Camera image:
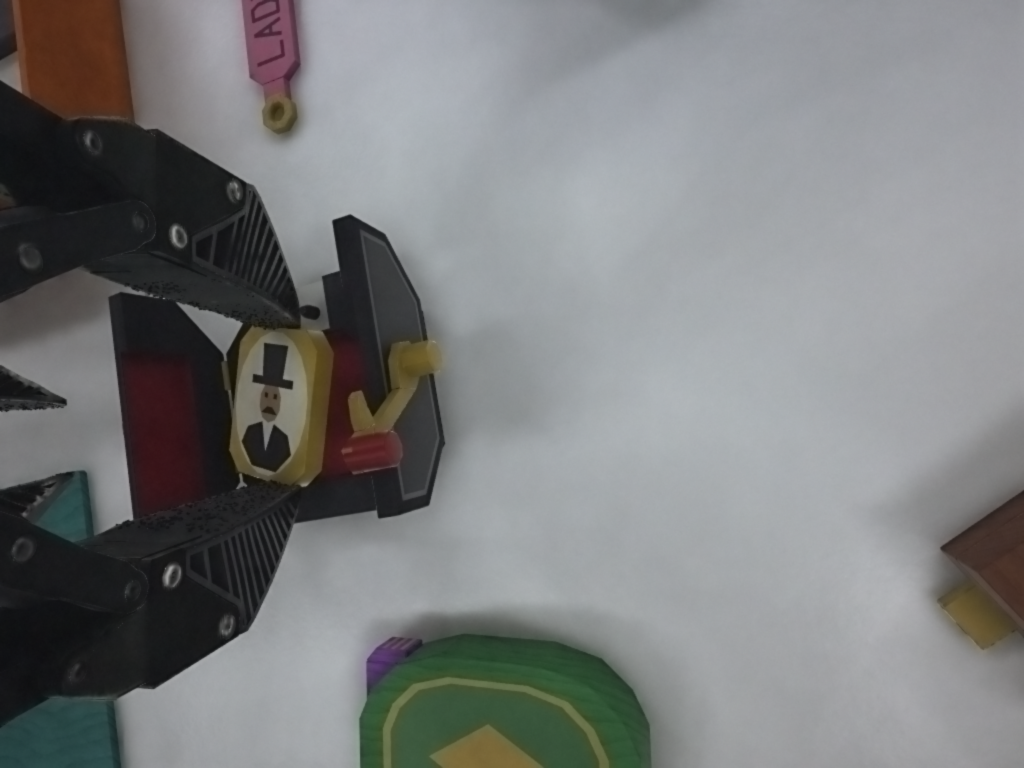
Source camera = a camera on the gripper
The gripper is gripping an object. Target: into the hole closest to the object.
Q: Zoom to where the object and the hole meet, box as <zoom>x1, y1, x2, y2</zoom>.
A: <zoom>100, 290, 440, 630</zoom>
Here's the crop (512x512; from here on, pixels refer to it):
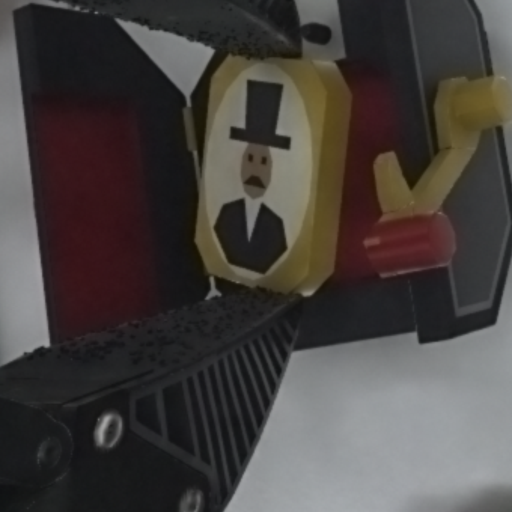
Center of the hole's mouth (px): (332, 177)
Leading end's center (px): (284, 171)
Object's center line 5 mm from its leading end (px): (264, 171)
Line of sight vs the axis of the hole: 36°
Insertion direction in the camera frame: [0.32, 0.04, 0.94]
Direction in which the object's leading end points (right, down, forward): [0.54, 0.03, 0.84]
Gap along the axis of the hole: 18.9 mm
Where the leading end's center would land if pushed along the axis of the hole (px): (338, 172)
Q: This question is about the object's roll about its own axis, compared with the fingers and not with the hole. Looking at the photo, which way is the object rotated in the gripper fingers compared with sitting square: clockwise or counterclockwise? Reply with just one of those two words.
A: clockwise
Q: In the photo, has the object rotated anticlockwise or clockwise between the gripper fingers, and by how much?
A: It has rotated 8° clockwise between the fingers.
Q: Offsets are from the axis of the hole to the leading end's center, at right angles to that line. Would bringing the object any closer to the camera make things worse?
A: Yes
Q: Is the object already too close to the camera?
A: Yes
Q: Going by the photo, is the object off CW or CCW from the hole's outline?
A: It's off 19° CW.
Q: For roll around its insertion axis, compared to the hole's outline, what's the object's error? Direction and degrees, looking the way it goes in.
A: Clockwise 19°
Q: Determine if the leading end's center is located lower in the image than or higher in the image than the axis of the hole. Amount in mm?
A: Higher, 1.3 mm
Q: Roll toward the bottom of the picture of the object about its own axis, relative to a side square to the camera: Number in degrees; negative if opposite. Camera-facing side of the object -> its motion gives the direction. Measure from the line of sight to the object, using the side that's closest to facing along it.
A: 7
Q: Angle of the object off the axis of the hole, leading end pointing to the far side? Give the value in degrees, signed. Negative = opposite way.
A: -14
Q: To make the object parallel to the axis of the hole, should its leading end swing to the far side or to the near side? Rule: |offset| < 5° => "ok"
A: Far side
